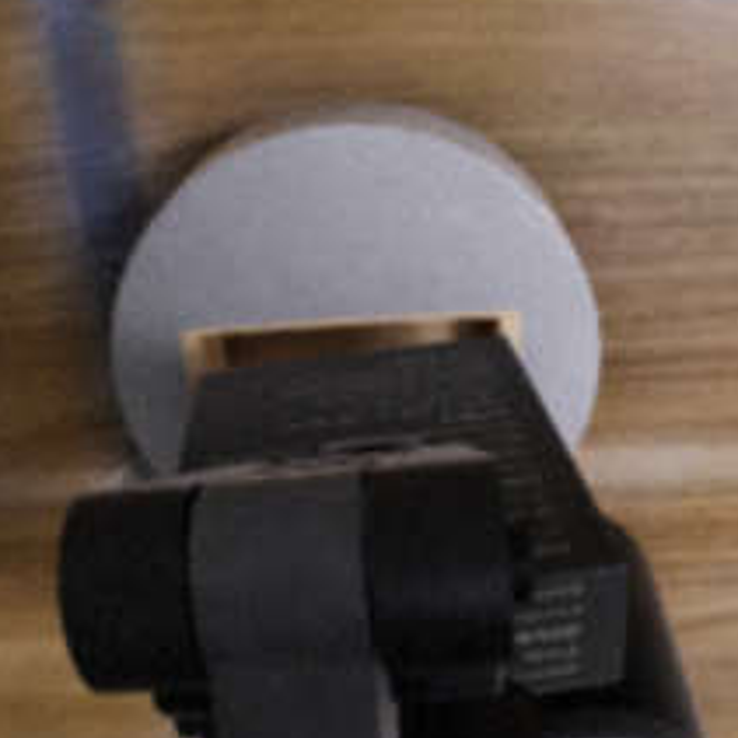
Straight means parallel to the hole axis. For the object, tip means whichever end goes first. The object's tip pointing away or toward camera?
away
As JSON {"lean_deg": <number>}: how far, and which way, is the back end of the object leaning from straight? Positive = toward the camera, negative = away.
{"lean_deg": 3}
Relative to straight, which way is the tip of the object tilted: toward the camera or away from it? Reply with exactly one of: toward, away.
away
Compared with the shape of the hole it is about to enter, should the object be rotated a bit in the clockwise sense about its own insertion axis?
Yes
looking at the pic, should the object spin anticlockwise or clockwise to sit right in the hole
clockwise
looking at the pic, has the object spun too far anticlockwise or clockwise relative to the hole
anticlockwise
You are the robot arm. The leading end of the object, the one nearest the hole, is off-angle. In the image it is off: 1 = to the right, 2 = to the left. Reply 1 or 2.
2
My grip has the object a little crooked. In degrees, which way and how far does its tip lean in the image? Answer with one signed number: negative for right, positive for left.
5°
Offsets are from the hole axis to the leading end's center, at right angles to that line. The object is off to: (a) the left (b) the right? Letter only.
b
